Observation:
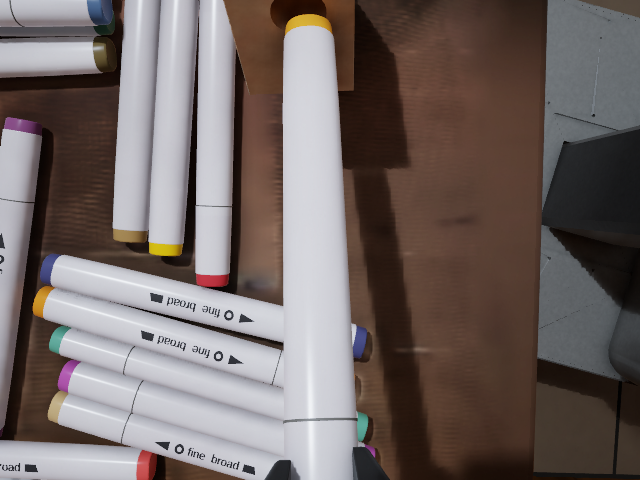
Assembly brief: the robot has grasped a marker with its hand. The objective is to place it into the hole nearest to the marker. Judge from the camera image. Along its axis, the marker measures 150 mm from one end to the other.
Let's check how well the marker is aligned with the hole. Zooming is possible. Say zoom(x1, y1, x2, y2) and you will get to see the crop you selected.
zoom(200, 0, 420, 220)
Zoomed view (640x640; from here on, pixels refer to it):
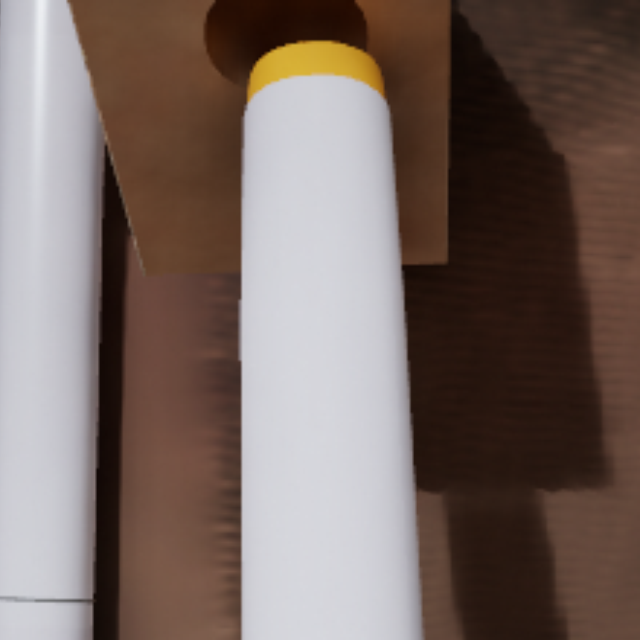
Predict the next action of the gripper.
Shift the marker 3.1 mm to the left and 5.2 mm nearer to the camera. Then slide it straight in.
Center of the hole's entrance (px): (286, 38)
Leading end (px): (316, 83)
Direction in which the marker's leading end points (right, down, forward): [-0.03, -0.92, 0.39]
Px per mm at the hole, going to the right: 9.7
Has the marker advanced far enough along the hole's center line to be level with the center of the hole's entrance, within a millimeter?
Yes
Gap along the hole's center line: 0.7 mm
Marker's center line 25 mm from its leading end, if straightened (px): (316, 273)
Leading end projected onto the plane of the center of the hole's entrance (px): (316, 78)
